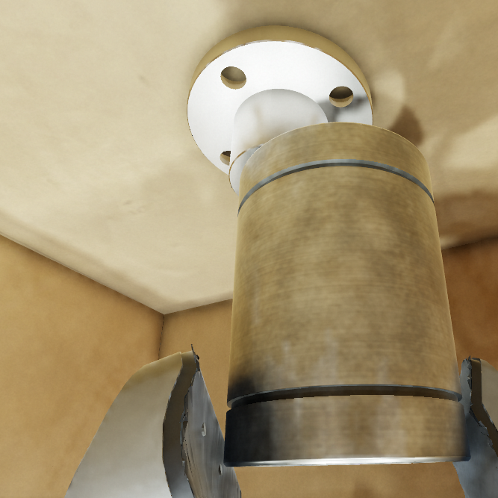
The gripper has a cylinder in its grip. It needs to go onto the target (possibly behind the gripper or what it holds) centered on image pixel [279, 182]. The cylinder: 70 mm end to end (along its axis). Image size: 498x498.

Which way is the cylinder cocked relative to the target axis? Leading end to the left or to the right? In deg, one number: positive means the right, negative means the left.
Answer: 0
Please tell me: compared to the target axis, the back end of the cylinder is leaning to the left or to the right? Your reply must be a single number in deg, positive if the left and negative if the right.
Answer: 0
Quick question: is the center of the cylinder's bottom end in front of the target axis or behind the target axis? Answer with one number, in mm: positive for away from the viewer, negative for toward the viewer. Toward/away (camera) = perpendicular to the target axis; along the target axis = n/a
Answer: -1.1
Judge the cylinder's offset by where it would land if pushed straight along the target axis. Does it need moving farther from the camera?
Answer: Yes.
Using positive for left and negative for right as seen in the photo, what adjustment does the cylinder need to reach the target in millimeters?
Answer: +15.0 mm
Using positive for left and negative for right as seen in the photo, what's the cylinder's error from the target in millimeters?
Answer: -15.0 mm
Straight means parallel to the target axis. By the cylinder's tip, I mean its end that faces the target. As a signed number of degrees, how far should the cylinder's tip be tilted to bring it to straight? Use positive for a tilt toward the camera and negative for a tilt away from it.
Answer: -4°
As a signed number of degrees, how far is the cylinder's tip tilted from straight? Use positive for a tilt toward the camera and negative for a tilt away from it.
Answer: +4°
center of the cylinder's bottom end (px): (334, 190)
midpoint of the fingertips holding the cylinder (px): (334, 366)
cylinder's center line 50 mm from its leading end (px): (341, 370)
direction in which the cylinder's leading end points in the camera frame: [-0.02, -0.93, 0.37]
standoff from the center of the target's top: 3.9 mm
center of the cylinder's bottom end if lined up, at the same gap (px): (279, 193)
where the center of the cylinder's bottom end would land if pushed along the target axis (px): (333, 179)
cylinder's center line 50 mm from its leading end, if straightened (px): (342, 366)
